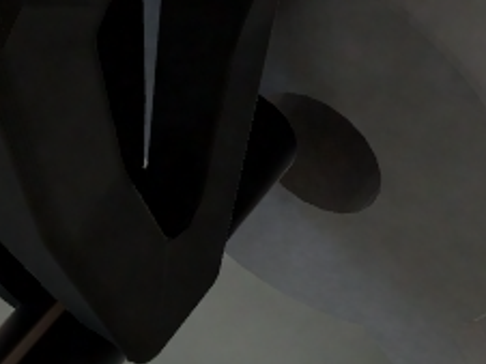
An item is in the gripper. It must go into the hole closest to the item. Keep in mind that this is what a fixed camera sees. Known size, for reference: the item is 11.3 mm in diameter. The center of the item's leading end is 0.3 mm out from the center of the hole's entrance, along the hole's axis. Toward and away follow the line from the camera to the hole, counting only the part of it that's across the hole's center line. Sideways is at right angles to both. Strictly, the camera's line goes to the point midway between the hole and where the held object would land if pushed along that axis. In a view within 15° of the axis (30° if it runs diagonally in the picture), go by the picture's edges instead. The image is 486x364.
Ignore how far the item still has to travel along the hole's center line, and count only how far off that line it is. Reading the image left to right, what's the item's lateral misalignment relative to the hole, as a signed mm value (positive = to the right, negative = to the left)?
-6.8 mm
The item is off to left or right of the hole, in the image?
Left
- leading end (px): [251, 129]
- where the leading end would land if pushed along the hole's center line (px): [253, 128]
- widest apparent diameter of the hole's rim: 152 px
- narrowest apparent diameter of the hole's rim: 92 px
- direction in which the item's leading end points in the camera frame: [0.44, -0.66, 0.61]
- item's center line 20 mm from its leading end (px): [150, 245]
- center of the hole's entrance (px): [314, 154]
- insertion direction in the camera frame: [0.44, -0.67, 0.60]
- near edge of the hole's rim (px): [346, 118]
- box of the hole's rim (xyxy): [250, 92, 380, 213]
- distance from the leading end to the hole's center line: 7.7 mm
